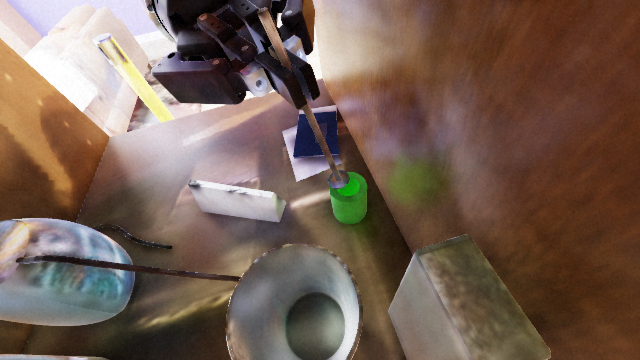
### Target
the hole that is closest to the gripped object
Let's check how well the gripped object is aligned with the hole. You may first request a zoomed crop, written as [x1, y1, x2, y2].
[300, 100, 420, 220]
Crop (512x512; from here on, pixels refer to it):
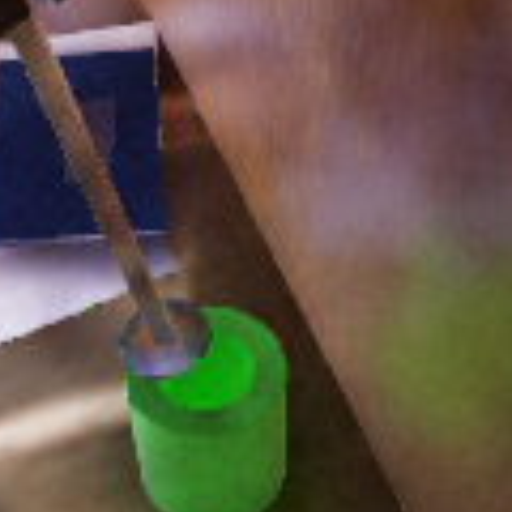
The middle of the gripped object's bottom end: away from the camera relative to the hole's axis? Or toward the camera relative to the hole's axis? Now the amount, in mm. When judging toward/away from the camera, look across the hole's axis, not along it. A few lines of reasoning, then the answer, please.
Bottom at (167, 341), hole at (204, 368)
Gap along the axis ≈ 4.4 mm
Pushed straight in, it lands at (168, 354)
Its miss has a component of 18.0 px away from the camera
Scale that way ≈ 3.96 px/mm
Offset = 18.0 / 3.96 = 4.5 mm
So: away, 4.5 mm
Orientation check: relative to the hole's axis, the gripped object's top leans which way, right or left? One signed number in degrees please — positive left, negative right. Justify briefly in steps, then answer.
Bottom at (167, 341)
50 mm back along its center line: (90, 172)
If it were straight, that would be at (144, 163)
The difference has a component of 54.2 px left
At about 5.99 px/mm, that's 54.2 / 5.99 = 9.0 mm
Its top leans asin(9.0 / 50) = 10° that way, so its bottom points right
So: 10
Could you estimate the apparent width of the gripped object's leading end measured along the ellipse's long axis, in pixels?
93 px
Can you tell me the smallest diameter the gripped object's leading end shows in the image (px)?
72 px
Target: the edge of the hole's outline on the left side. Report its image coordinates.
(155, 373)
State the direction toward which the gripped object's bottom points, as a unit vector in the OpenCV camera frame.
[0.31, 0.57, 0.76]
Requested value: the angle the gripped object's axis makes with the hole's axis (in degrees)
10°
